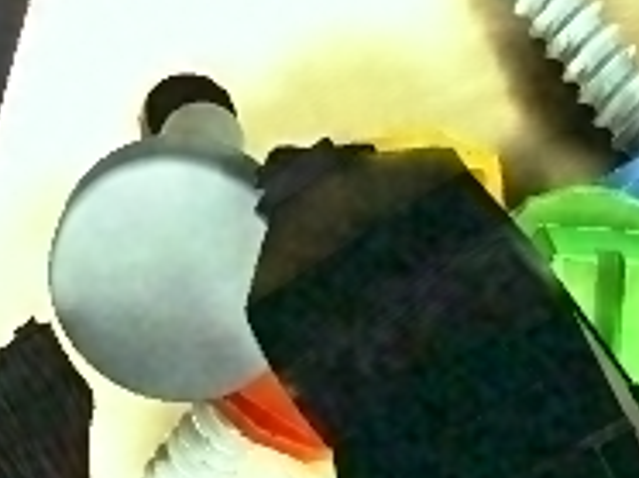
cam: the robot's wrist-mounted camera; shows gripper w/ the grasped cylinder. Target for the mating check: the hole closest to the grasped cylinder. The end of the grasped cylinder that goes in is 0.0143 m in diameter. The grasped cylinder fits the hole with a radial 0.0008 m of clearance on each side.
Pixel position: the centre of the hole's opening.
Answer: [187, 122]

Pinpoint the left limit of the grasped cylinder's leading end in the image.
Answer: [159, 142]

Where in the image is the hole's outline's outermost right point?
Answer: [237, 123]

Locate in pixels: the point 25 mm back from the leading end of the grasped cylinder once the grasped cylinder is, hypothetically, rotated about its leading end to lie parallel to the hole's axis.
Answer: [194, 177]

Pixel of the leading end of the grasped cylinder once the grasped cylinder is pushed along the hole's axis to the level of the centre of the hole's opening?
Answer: [204, 139]

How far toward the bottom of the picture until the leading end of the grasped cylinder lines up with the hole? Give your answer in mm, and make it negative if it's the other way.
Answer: -2.7

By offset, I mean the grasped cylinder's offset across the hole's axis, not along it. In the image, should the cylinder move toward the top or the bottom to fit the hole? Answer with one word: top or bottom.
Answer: top

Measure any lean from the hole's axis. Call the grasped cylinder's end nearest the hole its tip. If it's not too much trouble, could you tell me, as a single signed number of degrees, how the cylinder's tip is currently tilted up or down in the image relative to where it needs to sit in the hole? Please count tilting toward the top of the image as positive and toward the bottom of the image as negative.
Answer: +7.3°

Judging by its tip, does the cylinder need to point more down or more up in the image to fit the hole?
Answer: down

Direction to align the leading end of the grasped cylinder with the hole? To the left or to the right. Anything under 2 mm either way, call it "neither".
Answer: left

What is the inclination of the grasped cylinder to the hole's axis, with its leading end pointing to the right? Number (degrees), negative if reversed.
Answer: +0.8
